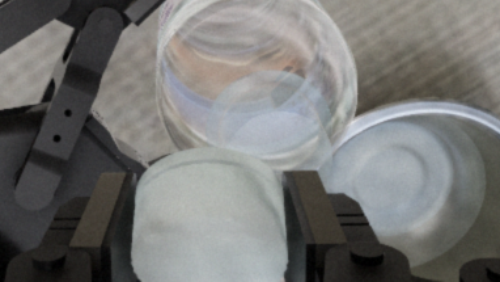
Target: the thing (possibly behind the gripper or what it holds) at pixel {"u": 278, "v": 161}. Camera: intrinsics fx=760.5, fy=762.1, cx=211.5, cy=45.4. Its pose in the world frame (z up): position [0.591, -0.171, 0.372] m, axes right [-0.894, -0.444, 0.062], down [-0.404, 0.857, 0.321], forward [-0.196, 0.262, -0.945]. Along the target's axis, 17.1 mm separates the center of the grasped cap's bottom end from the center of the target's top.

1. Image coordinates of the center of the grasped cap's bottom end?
(209, 199)
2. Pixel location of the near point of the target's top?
(268, 111)
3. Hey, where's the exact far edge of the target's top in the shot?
(287, 208)
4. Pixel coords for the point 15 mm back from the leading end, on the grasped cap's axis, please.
(208, 261)
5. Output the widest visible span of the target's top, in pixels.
110 px
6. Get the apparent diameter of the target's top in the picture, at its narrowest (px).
97 px
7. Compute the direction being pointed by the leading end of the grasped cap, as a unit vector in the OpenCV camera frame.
[0.01, -0.63, 0.78]
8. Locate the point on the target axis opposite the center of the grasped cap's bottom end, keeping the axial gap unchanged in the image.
(290, 199)
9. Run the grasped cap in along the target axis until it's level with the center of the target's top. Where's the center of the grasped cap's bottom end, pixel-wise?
(204, 160)
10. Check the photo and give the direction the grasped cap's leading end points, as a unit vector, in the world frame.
[0.09, -0.34, -0.94]
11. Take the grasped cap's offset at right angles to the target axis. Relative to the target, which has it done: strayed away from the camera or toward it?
toward
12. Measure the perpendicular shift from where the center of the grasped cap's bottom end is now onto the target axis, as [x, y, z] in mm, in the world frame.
[-15.4, -6.8, 0.0]
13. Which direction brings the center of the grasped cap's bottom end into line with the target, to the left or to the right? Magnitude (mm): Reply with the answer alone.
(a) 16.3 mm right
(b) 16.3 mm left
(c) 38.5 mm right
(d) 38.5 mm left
a
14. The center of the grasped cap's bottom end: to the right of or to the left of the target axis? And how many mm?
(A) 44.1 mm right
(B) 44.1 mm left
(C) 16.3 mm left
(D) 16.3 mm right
C
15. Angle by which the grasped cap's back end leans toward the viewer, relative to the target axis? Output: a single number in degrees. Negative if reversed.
-19.1
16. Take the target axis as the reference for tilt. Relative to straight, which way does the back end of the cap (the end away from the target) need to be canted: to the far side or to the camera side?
Camera side
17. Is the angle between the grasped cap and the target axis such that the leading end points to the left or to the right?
Right
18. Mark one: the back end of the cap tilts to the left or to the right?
left
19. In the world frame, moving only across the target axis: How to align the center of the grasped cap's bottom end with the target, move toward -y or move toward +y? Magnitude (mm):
-y, 6.8 mm
